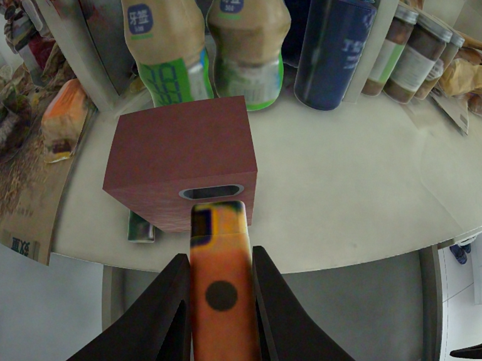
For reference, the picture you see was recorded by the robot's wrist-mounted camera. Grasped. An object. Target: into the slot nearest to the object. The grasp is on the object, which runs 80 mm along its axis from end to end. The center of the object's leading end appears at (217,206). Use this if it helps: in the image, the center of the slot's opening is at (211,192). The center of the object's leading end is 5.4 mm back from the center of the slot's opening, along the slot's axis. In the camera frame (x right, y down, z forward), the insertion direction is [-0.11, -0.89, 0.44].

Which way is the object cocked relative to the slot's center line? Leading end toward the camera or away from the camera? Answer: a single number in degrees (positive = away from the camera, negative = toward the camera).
9.3
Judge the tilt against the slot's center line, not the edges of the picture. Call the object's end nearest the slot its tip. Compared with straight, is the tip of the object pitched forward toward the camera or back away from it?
The tip is pitched back away from the camera.
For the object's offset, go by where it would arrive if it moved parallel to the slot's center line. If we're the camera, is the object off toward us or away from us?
away from us
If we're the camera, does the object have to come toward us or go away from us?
toward us
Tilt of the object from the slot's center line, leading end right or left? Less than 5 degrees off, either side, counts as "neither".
neither
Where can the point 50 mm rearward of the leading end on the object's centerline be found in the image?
(226,333)
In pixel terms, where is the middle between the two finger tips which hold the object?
(220,261)
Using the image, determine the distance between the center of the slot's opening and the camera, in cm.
8.7 cm
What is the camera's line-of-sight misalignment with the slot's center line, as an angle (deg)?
66.5 degrees
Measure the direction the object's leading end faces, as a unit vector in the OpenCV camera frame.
[-0.09, -0.81, 0.58]
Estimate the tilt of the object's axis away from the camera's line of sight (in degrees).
61.1 degrees
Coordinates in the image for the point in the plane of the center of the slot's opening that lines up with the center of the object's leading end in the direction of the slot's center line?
(216,194)
